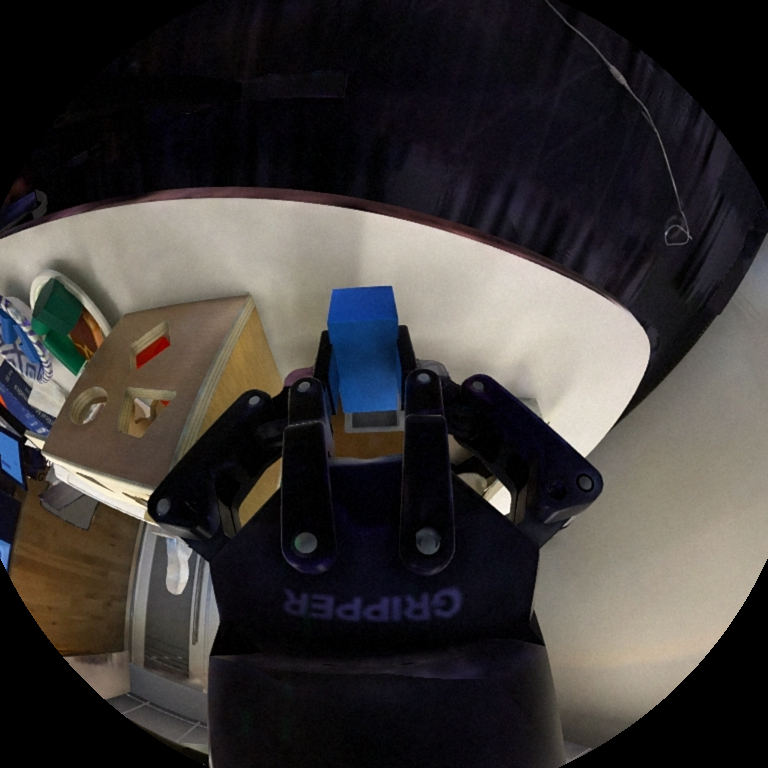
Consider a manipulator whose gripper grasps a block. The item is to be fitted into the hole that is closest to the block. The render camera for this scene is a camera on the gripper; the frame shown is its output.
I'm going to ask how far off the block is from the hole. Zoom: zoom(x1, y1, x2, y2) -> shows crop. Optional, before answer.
zoom(240, 280, 470, 510)
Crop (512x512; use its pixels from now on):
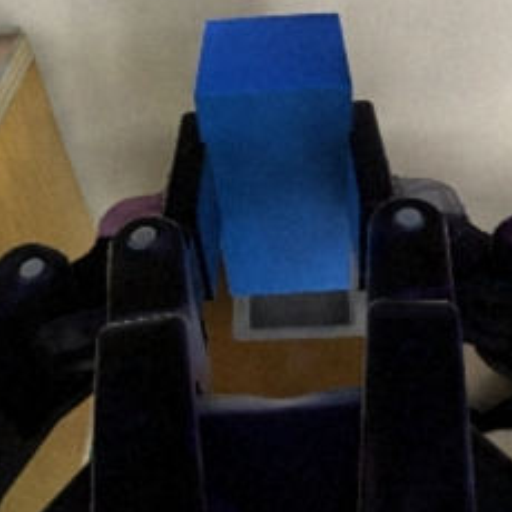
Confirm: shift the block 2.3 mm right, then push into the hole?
No. Tilt the block's tail end 16° closer to the camera, pivoting on its leading end. Then make that move, and slide it straight in.
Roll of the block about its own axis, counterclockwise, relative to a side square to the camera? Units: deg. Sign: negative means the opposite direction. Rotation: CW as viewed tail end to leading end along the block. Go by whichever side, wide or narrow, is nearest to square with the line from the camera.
-2
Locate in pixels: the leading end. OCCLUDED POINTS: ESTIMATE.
(288, 249)
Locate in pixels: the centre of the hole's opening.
(298, 275)
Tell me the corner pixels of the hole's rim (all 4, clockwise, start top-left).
(244, 229), (348, 225), (356, 325), (244, 329)
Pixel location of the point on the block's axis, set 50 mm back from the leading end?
(275, 88)
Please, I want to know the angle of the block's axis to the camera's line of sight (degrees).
42°
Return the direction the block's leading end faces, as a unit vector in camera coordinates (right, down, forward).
[0.02, 0.69, 0.73]
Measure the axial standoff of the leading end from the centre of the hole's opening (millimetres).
18.4 mm
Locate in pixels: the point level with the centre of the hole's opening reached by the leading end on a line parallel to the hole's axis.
(290, 277)
